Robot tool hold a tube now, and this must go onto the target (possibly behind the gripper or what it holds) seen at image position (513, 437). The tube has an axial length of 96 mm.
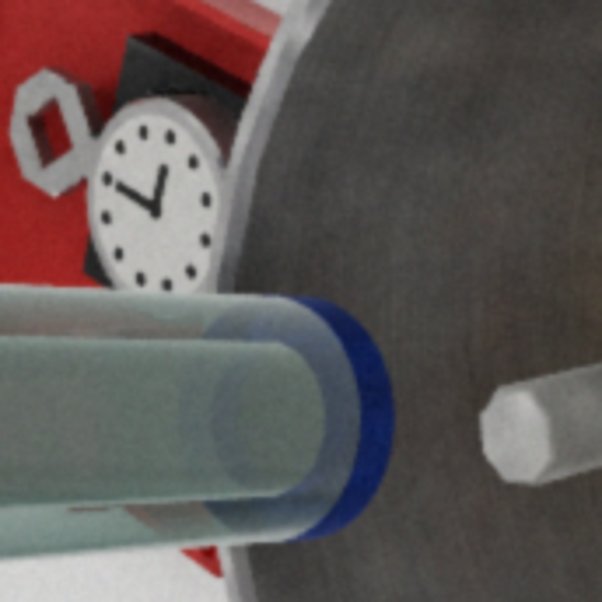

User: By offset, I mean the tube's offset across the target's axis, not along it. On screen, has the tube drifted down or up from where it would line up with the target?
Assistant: Up
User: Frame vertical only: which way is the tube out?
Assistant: Toward the top
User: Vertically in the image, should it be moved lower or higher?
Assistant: Lower
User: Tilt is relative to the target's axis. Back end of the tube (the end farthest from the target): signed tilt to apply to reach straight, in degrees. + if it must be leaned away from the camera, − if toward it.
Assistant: 6°
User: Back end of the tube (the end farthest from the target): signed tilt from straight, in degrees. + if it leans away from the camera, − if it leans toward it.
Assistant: -6°
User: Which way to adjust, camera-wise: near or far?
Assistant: Near.
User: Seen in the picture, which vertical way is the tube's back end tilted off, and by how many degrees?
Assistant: Up, 8°
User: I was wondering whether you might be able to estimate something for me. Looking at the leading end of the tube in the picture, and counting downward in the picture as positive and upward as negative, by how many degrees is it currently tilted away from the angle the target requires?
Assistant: +8°
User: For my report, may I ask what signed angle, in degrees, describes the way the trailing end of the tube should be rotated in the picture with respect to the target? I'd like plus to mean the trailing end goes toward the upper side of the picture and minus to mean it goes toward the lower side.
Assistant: -8°
